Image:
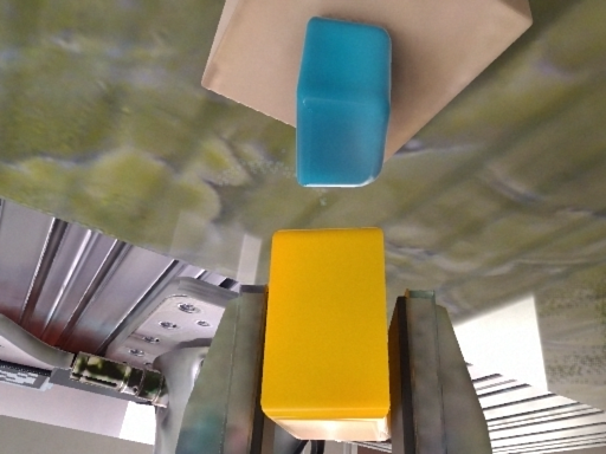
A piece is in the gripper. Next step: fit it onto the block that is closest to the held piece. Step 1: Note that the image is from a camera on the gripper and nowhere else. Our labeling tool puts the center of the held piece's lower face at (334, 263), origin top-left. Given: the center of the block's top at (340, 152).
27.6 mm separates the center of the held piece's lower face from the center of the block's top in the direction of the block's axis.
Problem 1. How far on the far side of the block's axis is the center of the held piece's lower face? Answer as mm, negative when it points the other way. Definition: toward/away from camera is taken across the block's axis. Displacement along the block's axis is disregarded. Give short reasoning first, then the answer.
Leading end at (334, 263), block at (340, 152)
Gap along the axis ≈ 27.6 mm
Pushed straight on, it lands at (342, 157)
Its miss has a component of 4.6 px away from the camera
Scale that way ≈ 2.93 px/mm
Offset = 4.6 / 2.93 = 1.6 mm
So: 1.6
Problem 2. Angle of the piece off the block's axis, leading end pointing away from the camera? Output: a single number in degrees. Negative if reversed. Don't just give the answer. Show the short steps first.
If it were straight, the piece would be seen about 61° from end-on
It's seen about 67° from end-on
Its tail end leans 67 - 61 = 6° away from the camera, so its leading end points toward the camera
So: -6
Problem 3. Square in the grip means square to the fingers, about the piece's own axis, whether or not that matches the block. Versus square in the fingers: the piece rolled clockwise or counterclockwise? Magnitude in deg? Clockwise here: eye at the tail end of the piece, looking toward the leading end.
6° counterclockwise
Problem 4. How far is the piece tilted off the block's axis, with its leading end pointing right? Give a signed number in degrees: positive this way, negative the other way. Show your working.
Leading end at (334, 263)
30 mm back along its center line: (332, 422)
If it were straight, that would be at (321, 418)
The difference has a component of 11.0 px right
At about 5.9 px/mm, that's 11.0 / 5.9 = 1.9 mm
Its tail end leans asin(1.9 / 30) = 4° that way, so its leading end points left
So: -4
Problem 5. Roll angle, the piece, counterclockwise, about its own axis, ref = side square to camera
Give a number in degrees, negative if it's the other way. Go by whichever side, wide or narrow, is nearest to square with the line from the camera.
6
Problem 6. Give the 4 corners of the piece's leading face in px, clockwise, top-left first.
(269, 226), (381, 222), (384, 291), (299, 292)
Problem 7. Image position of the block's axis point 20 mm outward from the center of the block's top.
(334, 226)
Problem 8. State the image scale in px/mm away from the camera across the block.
3.0
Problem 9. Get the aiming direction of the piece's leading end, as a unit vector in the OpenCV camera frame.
[0.04, -0.89, 0.46]
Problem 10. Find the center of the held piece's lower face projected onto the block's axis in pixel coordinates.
(331, 258)
